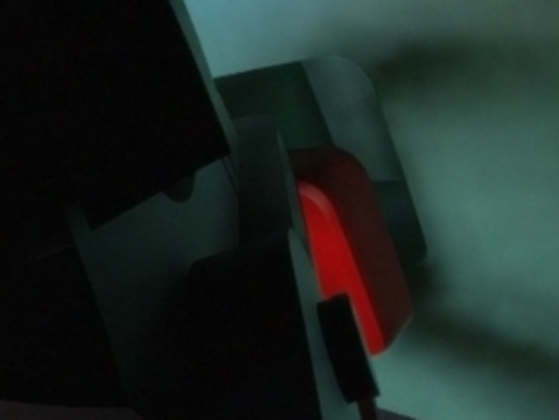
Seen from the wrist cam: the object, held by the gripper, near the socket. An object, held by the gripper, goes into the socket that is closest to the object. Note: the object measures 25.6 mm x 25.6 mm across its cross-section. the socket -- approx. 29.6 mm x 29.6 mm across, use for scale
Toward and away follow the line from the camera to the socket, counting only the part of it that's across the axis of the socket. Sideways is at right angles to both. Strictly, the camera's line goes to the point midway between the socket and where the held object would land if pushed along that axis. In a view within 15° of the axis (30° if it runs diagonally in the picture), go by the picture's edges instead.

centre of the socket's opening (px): (308, 170)
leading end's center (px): (314, 234)
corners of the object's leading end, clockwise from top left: (211, 151), (362, 140), (423, 323), (280, 298)
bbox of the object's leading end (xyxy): [211, 140, 423, 323]

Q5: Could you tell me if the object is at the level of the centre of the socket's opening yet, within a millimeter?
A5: no
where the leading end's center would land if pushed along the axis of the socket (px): (334, 214)

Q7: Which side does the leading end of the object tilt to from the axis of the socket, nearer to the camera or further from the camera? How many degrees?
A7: further, 1 degree

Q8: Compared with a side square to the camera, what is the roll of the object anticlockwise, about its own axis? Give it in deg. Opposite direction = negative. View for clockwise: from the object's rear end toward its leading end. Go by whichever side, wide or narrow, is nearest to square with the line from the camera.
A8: -34
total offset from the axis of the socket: 7 mm
